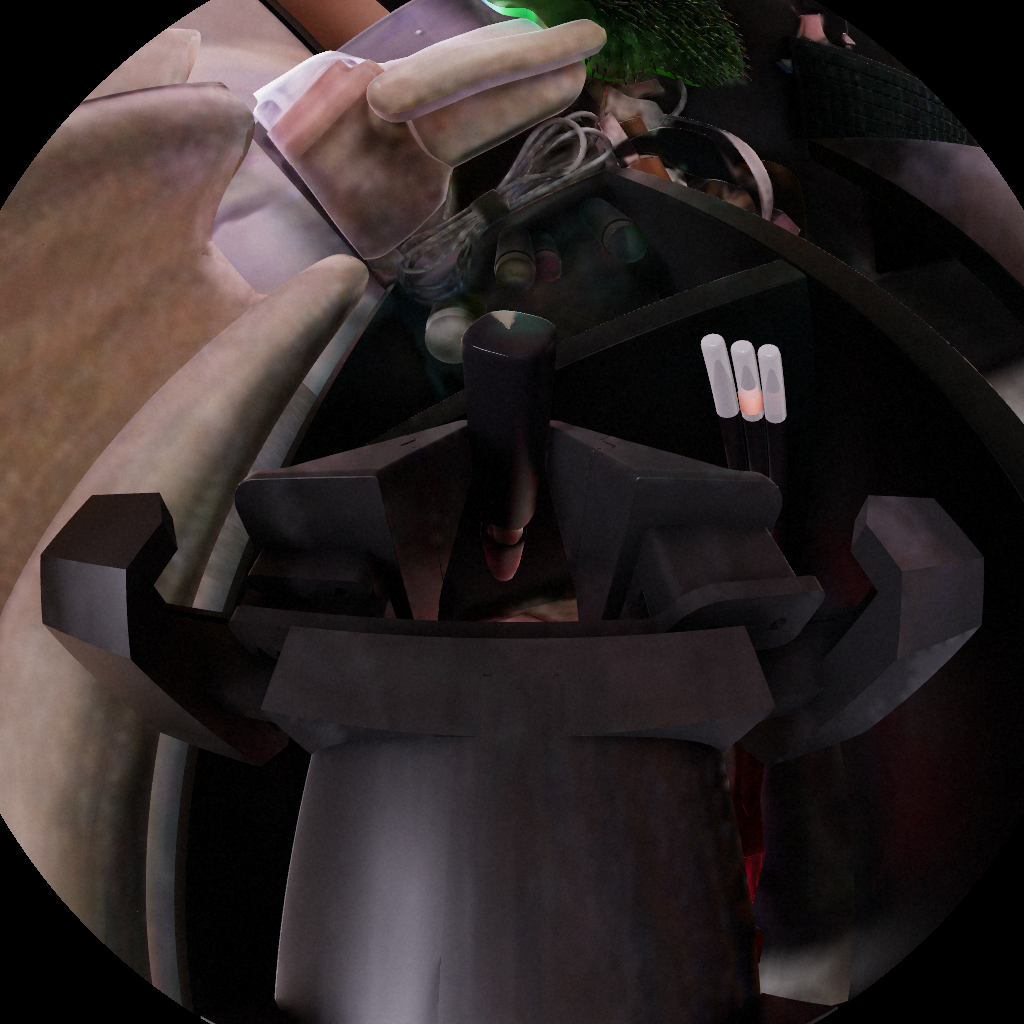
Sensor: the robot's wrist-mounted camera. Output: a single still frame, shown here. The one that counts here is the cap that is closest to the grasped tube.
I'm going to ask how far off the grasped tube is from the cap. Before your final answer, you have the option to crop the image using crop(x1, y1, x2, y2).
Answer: crop(420, 450, 560, 590)
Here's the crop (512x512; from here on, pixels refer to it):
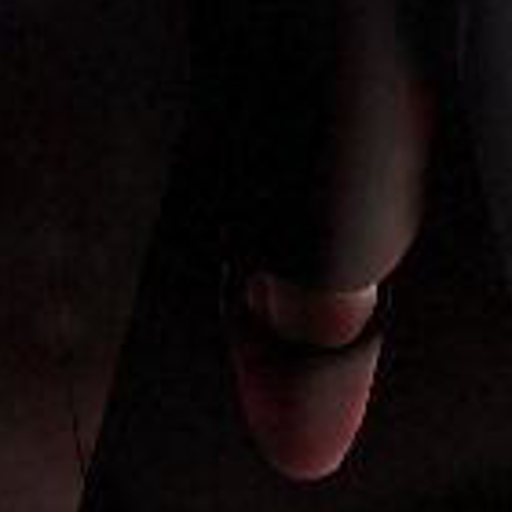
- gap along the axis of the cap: 1 mm
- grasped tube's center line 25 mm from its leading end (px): (322, 175)
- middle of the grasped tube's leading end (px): (323, 305)
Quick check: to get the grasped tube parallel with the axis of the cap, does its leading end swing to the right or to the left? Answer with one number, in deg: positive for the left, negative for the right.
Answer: 1
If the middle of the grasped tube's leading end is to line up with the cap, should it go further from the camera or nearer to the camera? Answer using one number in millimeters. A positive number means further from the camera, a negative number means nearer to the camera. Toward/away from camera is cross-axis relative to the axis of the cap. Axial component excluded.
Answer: 3
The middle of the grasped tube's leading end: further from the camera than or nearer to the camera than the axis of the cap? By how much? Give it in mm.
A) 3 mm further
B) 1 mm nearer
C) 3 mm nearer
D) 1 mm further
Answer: C
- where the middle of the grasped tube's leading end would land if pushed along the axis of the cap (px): (323, 312)
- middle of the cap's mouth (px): (304, 290)
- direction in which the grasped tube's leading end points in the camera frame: [-0.01, 0.55, 0.84]
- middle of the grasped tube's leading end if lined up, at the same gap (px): (304, 283)
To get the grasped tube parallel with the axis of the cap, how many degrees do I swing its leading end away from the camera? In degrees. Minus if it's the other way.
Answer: -6
